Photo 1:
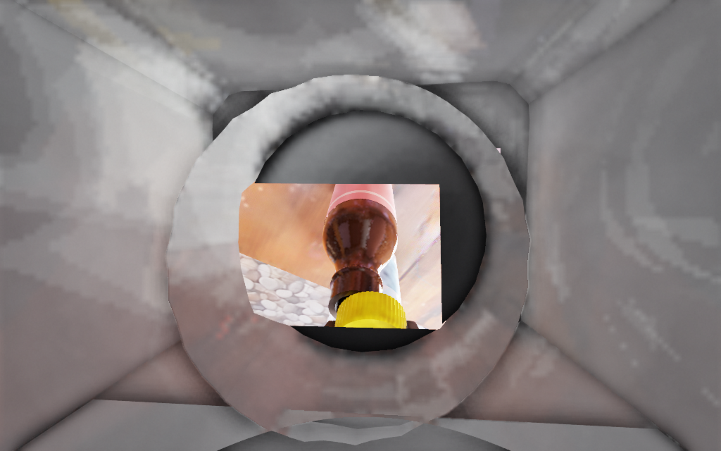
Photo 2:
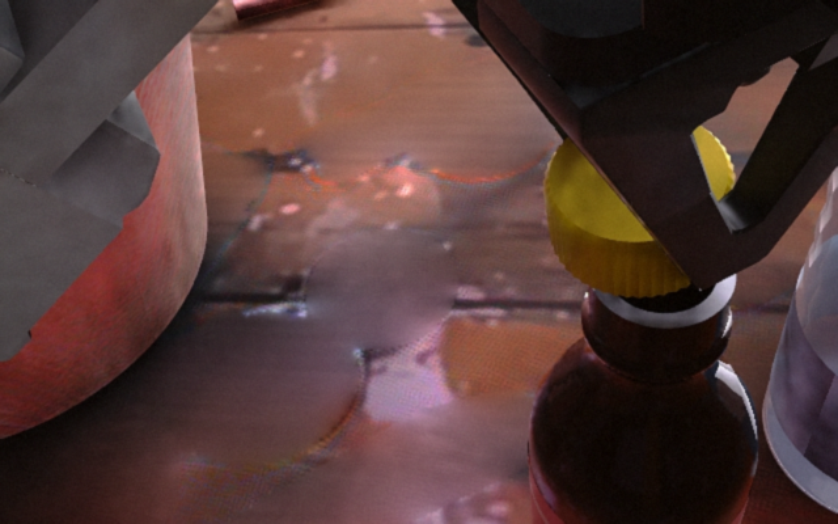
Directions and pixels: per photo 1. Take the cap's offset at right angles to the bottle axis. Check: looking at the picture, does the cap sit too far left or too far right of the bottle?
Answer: Too far right

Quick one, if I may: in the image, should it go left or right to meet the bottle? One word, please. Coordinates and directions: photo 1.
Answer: left

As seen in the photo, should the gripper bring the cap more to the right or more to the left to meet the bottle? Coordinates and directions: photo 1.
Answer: It should bring it more to the left.

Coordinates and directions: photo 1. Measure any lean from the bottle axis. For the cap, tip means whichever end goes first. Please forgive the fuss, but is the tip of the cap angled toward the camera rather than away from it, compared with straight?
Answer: No

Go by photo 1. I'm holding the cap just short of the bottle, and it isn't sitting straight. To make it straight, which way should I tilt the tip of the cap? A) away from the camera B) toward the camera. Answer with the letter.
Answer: B

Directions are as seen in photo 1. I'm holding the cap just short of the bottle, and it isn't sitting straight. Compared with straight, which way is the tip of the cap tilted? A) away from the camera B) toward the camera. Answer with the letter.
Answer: A
